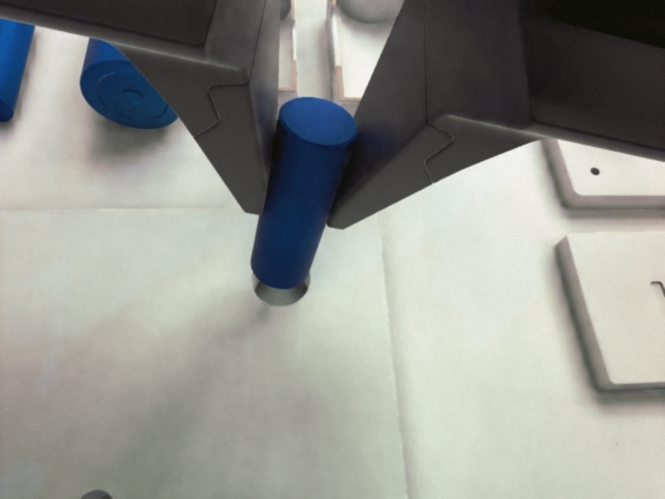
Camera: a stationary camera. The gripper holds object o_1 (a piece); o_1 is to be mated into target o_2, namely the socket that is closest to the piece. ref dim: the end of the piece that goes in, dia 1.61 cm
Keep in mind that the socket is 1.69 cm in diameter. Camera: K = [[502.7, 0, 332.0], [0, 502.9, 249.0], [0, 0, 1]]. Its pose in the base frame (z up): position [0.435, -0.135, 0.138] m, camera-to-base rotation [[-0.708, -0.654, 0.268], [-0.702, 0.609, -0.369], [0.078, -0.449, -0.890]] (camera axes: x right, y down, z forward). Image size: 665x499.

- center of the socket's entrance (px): (280, 278)
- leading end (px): (279, 265)
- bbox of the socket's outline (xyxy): [251, 252, 310, 305]
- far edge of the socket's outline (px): (279, 252)
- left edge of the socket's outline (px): (251, 279)
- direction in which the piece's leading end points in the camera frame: [-0.23, 0.61, 0.76]
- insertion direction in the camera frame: [-0.08, 0.45, 0.89]
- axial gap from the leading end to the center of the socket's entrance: 12.7 mm
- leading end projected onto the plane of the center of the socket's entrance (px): (280, 284)
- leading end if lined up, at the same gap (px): (280, 259)
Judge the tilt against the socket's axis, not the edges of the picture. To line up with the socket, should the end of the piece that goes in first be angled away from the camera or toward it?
away
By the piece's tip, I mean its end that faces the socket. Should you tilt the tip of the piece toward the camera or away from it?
away
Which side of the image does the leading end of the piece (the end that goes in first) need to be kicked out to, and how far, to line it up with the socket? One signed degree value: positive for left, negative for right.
-10°
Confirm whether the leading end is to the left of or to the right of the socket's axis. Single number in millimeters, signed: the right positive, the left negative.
-0.1
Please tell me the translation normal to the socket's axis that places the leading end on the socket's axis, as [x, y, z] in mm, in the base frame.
[1.3, -1.3, 0.0]
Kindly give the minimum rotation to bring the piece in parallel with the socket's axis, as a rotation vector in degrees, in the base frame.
[-15, -2, 0]
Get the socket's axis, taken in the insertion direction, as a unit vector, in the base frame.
[0.00, 0.00, -1.00]
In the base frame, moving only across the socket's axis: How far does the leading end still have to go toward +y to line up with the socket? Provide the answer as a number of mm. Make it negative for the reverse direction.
-1.3
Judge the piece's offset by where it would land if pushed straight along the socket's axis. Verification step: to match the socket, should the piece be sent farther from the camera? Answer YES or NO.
YES
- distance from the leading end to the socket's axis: 1.8 mm
